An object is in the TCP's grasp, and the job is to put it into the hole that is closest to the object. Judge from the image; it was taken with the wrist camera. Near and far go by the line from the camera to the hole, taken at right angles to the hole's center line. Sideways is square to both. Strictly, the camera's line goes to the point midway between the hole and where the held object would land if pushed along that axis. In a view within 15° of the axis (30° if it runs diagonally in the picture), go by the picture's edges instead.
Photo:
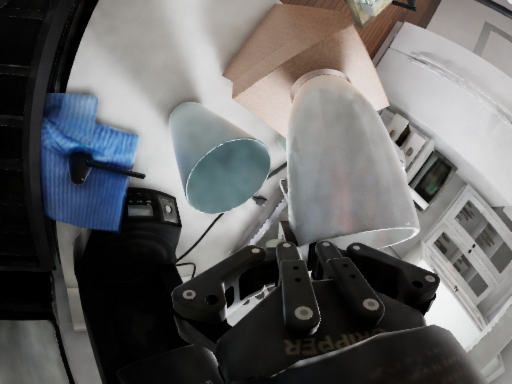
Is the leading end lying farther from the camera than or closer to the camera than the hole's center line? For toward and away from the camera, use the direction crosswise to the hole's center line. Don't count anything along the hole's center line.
Closer
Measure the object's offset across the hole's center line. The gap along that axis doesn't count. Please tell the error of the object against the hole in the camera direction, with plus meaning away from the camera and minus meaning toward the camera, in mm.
-10 mm
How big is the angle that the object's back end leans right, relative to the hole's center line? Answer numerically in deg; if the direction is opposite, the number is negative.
-1
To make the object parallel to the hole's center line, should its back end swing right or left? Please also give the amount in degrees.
Right, 1 degree
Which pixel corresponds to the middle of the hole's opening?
x=321, y=94
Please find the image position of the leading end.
x=324, y=97
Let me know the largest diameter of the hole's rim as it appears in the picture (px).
64 px
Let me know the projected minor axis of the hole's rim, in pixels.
46 px
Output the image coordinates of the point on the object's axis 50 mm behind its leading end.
x=335, y=135
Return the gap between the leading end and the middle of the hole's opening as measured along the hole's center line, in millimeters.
15 mm
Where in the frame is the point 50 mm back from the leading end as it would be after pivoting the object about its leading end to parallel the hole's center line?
x=336, y=135
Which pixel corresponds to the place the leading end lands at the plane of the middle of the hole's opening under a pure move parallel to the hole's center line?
x=321, y=88
